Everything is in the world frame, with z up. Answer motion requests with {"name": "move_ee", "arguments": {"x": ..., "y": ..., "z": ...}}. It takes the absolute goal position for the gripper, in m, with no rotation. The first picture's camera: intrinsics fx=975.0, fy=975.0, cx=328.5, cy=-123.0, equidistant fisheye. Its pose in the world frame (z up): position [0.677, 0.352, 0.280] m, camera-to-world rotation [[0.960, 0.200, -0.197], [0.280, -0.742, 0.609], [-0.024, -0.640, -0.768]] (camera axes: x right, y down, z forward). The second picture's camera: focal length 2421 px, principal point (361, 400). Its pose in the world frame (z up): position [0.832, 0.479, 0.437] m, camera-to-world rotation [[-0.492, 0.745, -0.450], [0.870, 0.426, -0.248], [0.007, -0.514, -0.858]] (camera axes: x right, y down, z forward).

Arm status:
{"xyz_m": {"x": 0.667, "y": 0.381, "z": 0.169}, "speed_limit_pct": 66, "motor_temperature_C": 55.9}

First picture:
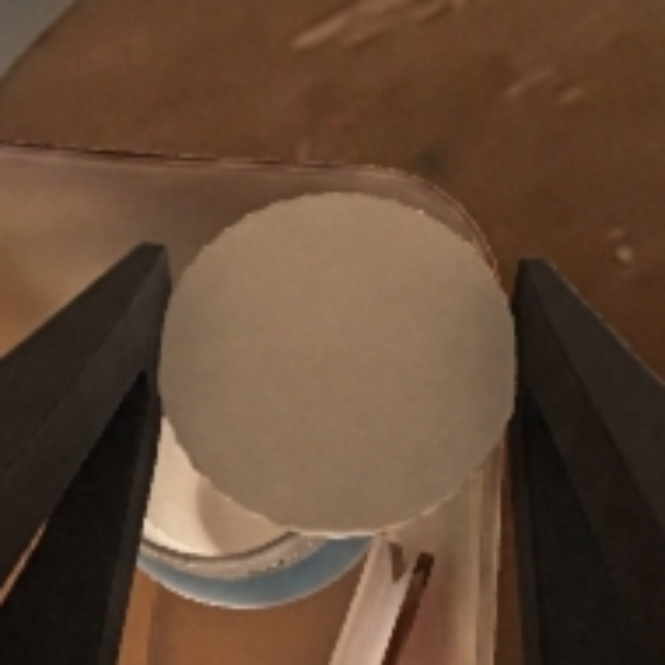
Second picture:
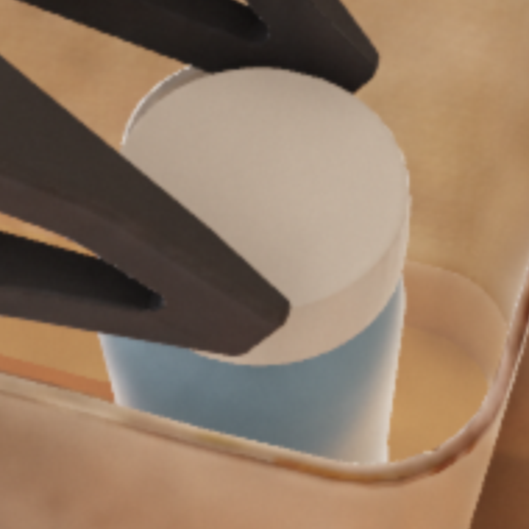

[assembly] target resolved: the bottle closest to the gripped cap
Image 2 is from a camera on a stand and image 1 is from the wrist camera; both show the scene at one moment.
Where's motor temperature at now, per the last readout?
55.9 C

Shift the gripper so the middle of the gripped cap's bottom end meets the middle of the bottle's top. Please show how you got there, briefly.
Now at {"x": 0.667, "y": 0.381, "z": 0.169}
Move by {"x": -0.013, "y": -0.011, "z": -0.001}
x: 0.667 - 0.013 = 0.654
y: 0.381 - 0.011 = 0.370
z: 0.169 - 0.001 = 0.168
Final answer: {"name": "move_ee", "arguments": {"x": 0.654, "y": 0.370, "z": 0.168}}

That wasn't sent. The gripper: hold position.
{"name": "move_ee", "arguments": {"x": 0.667, "y": 0.381, "z": 0.169}}
